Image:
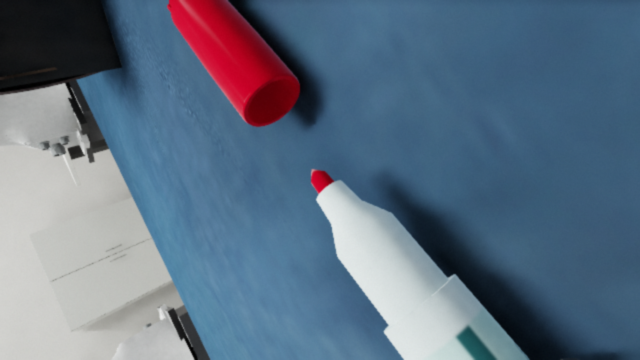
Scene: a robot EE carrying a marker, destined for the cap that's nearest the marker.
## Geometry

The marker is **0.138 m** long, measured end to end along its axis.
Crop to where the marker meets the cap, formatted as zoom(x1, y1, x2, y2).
zoom(90, 0, 400, 310)
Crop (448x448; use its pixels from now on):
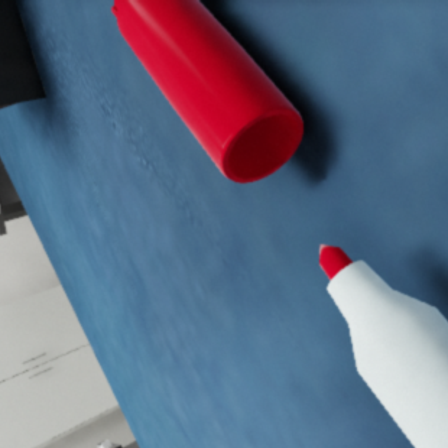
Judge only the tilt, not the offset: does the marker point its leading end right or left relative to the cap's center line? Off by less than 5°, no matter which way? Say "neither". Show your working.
Leading end at (320, 244)
20 mm back along its center line: (404, 348)
If it were straight, that would be at (403, 349)
The difference has a component of 1.4 px right
At about 7.23 px/mm, that's 1.4 / 7.23 = 0.2 mm
Its tail end leans asin(0.2 / 20) = 1° that way, so its leading end points left
Answer: neither
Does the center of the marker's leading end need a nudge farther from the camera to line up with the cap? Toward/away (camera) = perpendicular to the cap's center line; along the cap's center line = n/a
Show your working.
Leading end at (320, 244), cap at (264, 148)
Gap along the axis ≈ 22.5 mm
Pushed straight in, it lands at (243, 146)
Its miss has a component of 14.9 px closer to the camera
Scale that way ≈ 3.47 px/mm
Offset = 14.9 / 3.47 = 4.3 mm
Answer: yes
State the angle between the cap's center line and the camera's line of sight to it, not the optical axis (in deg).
56°
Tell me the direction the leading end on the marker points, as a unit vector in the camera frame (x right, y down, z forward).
[-0.59, -0.73, 0.35]
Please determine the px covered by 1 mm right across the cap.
5.8
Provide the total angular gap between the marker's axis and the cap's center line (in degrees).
1°
